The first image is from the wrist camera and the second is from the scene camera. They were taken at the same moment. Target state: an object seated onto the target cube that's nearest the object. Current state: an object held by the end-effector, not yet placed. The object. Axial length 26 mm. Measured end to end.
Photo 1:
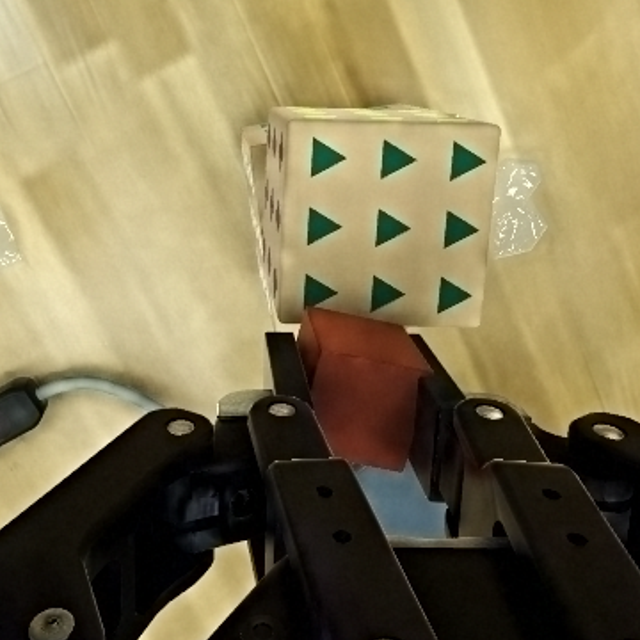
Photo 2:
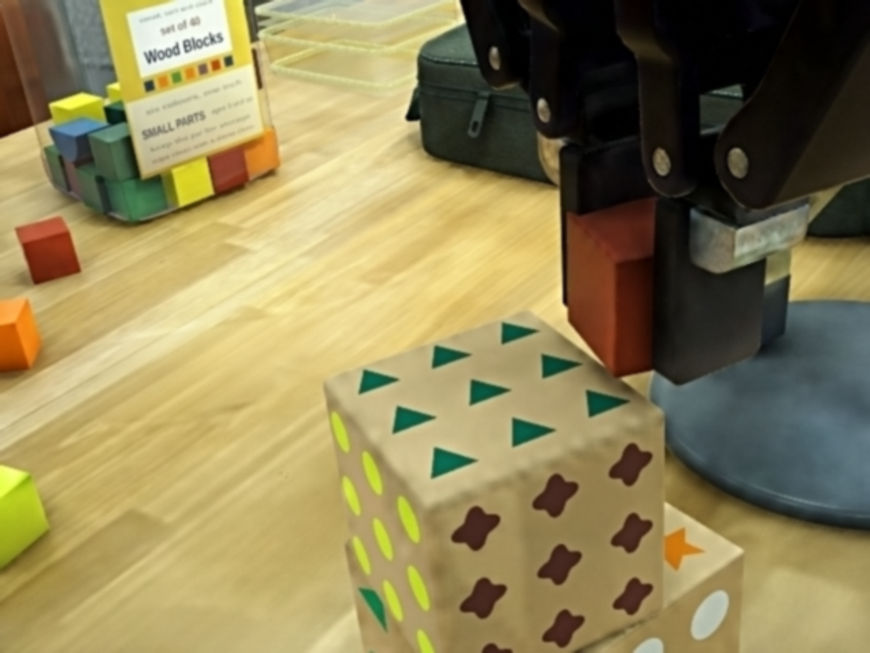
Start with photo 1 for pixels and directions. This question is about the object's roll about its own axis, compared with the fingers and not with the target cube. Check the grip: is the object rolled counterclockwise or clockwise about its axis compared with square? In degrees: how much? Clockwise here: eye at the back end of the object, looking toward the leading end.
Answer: clockwise, 12°
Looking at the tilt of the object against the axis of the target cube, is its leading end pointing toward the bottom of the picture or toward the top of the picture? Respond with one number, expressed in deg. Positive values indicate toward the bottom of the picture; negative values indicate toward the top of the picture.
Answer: -2
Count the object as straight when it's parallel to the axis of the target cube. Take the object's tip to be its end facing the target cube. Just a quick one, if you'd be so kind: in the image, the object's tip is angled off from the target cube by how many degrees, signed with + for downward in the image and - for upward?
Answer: -2°
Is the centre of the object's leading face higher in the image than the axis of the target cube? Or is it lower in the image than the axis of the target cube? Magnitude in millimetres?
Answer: lower, 32 mm
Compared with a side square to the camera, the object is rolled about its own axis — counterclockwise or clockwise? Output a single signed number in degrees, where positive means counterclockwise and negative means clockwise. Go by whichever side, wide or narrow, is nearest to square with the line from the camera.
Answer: -35
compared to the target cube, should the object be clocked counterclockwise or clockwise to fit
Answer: counterclockwise
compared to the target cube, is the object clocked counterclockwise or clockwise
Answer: clockwise
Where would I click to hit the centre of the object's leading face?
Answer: [341, 359]
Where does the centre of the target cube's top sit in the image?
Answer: [388, 228]
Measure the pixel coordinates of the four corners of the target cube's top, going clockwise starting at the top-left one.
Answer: [288, 120], [503, 126], [481, 329], [278, 325]
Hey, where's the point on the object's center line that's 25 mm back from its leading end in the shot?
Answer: [362, 411]
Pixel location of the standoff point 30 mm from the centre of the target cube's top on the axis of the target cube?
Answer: [425, 261]
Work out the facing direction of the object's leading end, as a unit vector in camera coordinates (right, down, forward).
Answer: [0.00, -0.23, 0.97]
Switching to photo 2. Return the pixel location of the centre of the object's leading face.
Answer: [645, 338]
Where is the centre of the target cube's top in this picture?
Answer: [484, 391]
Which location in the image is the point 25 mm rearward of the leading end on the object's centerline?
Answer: [648, 228]
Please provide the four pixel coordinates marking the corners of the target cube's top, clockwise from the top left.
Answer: [320, 375], [528, 305], [667, 409], [426, 503]
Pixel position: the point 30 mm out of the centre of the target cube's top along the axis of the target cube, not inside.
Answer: [472, 262]
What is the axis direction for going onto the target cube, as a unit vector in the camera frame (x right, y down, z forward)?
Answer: [0.10, 0.87, 0.49]
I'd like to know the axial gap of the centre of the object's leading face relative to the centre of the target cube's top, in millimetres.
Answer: 7 mm
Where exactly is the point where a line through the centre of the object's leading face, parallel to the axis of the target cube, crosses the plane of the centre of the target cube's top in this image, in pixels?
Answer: [645, 366]
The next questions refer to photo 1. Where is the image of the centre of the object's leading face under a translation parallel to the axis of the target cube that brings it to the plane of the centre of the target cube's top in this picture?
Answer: [336, 348]
